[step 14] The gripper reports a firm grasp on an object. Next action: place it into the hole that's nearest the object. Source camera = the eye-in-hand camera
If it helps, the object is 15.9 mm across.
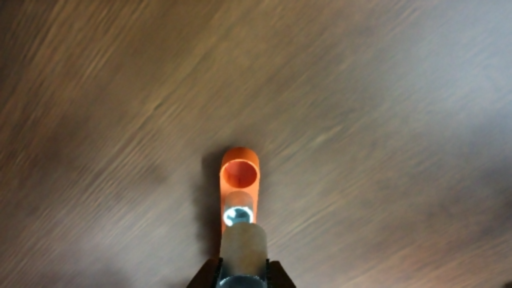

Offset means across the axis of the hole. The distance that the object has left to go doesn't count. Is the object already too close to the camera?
Yes

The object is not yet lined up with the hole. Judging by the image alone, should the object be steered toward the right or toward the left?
Toward the left

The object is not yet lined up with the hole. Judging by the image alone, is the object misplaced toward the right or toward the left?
Toward the right
